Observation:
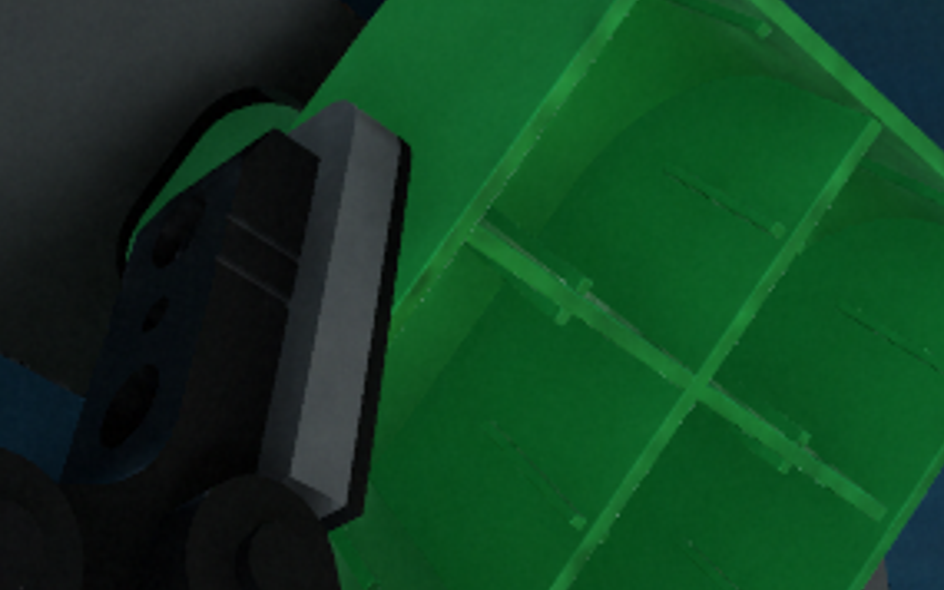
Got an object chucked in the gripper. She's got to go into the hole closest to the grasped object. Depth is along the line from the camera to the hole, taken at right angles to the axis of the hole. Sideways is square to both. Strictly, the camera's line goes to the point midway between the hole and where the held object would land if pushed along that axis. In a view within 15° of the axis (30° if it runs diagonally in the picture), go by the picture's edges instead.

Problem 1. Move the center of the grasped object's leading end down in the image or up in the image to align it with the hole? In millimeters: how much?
0.1 mm down
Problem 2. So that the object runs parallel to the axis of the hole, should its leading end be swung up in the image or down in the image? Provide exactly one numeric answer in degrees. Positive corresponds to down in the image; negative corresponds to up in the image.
+6.5
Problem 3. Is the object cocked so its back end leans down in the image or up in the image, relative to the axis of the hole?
Down
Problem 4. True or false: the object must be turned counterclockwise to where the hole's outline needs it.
False
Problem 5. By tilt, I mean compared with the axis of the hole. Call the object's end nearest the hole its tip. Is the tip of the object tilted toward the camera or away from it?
away
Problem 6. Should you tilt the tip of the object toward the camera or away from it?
toward
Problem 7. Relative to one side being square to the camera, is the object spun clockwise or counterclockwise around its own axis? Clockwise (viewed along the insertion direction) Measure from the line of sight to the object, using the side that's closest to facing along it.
Counterclockwise
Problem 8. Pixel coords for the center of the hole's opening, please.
[346, 285]
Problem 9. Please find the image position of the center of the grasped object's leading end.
[366, 298]
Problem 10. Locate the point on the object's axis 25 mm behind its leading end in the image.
[446, 383]
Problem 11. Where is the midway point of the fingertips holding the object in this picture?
[564, 350]
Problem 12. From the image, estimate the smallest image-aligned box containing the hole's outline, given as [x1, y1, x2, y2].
[116, 86, 533, 459]
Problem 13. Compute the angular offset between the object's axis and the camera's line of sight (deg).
30.0
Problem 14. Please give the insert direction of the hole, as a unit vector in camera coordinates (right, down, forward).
[-0.60, -0.18, 0.78]
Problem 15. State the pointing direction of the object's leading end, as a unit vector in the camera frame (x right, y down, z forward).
[-0.46, -0.21, 0.86]
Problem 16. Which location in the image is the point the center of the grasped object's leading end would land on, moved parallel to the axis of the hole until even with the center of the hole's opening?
[346, 284]
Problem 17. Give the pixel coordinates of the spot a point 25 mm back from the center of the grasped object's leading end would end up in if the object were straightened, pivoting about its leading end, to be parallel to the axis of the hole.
[480, 373]
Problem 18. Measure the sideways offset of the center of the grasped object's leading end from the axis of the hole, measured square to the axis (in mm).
0.1
